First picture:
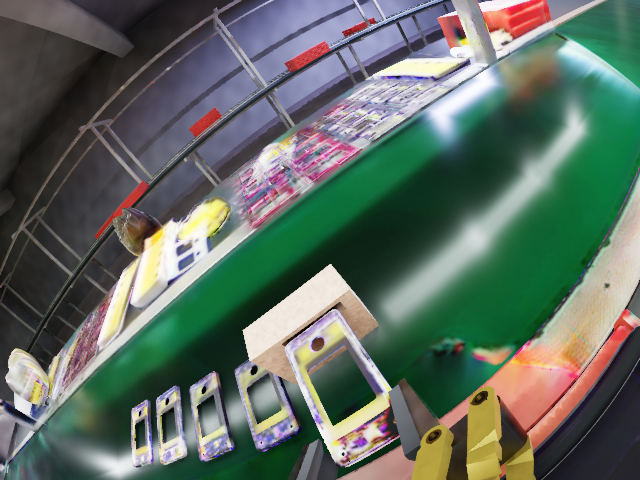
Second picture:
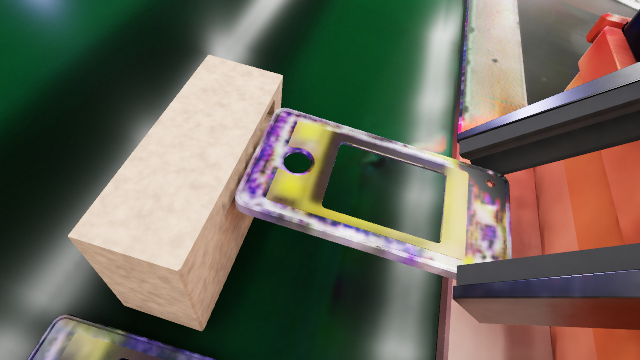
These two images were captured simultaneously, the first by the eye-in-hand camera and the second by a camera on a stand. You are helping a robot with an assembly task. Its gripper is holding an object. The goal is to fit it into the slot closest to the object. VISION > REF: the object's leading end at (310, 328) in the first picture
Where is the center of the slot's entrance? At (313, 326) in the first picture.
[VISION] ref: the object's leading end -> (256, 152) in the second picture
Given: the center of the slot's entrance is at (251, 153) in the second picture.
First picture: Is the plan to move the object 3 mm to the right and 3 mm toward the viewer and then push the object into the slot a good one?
Not yet. That move goes the wrong way. Shift the object 3 mm to the right and 3 mm away from the viewer. Then guide it straight in.
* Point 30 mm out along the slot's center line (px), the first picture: (328, 355)
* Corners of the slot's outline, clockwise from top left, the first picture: (281, 344), (339, 301), (346, 308), (289, 349)
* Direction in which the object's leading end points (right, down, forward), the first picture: [-0.37, -0.48, 0.80]
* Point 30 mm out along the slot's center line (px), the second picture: (320, 173)
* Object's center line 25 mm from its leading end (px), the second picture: (315, 171)
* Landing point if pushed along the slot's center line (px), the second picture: (249, 150)
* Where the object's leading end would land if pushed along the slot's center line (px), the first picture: (309, 326)

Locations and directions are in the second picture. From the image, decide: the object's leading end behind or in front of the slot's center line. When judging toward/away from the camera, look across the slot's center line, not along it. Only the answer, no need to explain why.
In front

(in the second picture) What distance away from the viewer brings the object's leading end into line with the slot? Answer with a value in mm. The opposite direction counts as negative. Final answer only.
4
